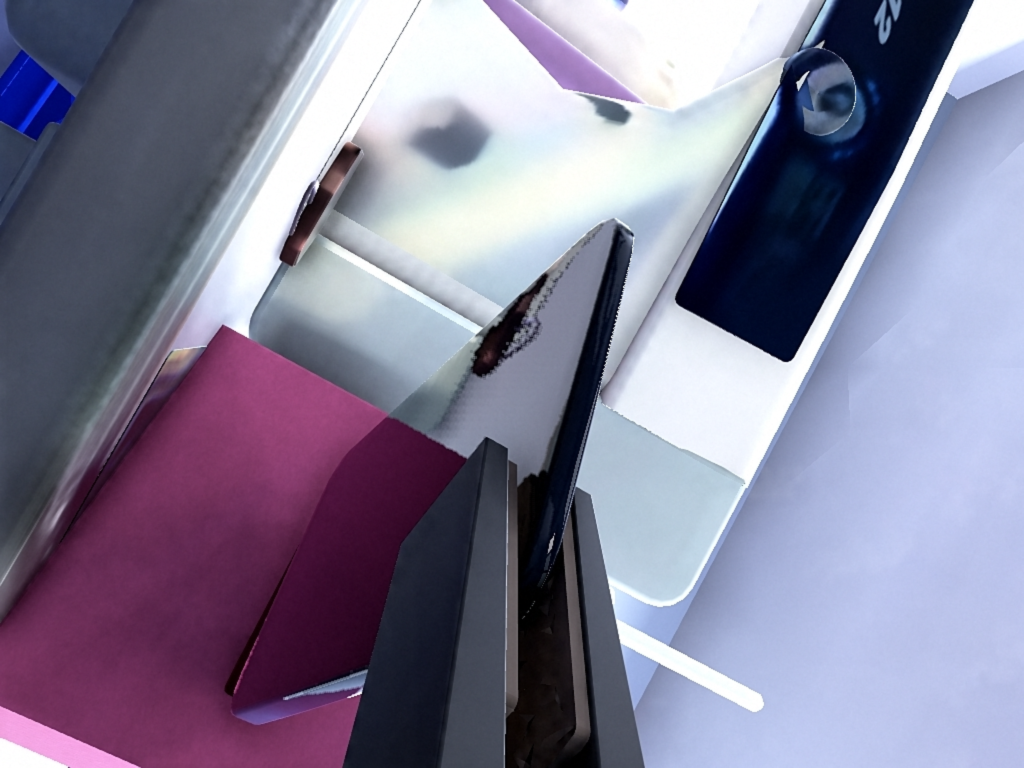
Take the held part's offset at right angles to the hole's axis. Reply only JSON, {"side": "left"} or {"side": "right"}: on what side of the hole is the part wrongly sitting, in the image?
{"side": "left"}
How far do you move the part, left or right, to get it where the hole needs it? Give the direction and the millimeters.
3.3 mm right
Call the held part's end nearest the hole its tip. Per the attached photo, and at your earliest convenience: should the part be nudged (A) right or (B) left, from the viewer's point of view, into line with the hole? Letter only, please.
A
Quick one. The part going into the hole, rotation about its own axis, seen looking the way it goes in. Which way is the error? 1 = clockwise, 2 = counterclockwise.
2
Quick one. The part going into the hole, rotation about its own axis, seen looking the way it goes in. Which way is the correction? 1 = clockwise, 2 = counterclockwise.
1
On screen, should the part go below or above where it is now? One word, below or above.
above
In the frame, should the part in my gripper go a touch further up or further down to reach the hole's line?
up
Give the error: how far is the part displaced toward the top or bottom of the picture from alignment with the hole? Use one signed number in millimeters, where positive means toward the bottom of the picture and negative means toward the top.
+7.2 mm
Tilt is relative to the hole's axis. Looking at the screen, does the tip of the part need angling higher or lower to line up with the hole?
Lower
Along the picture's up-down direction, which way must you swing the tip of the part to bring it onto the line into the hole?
Downward
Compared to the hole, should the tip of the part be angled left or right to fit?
Right.
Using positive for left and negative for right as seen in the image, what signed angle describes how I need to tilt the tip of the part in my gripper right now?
-5°
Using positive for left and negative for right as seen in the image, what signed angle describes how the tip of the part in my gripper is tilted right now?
5°
